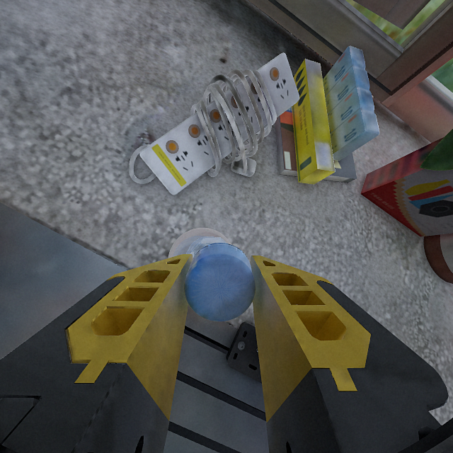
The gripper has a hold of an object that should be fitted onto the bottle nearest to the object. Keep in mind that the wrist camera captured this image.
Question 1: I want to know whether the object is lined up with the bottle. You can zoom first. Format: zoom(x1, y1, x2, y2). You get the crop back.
zoom(140, 200, 260, 320)
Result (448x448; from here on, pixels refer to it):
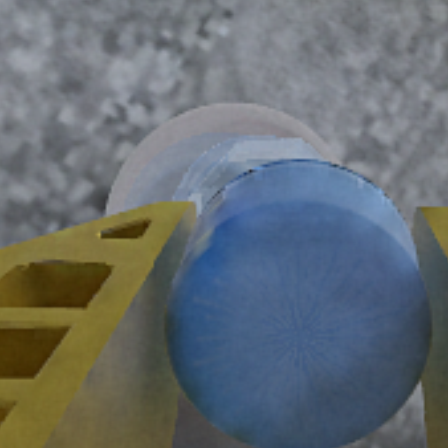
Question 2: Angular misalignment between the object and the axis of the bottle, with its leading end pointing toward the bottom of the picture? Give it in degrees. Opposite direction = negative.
-21
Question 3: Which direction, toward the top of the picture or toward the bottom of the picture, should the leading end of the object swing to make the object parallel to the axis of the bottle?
Down
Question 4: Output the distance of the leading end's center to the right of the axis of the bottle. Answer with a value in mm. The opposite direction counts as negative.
2
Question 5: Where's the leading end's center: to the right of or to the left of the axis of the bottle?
Right
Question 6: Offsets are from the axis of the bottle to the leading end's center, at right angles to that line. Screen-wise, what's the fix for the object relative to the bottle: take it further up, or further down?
Take it further up on the screen.
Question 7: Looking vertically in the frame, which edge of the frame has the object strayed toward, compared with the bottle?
The bottom edge
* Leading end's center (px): (300, 267)
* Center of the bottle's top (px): (277, 220)
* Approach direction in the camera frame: [-0.24, 0.20, 0.95]
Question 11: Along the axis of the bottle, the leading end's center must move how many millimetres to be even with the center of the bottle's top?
Hard to tell from nearly end-on: probably 3 to 14 mm. A side view would settle it.
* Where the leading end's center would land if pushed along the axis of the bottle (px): (290, 265)
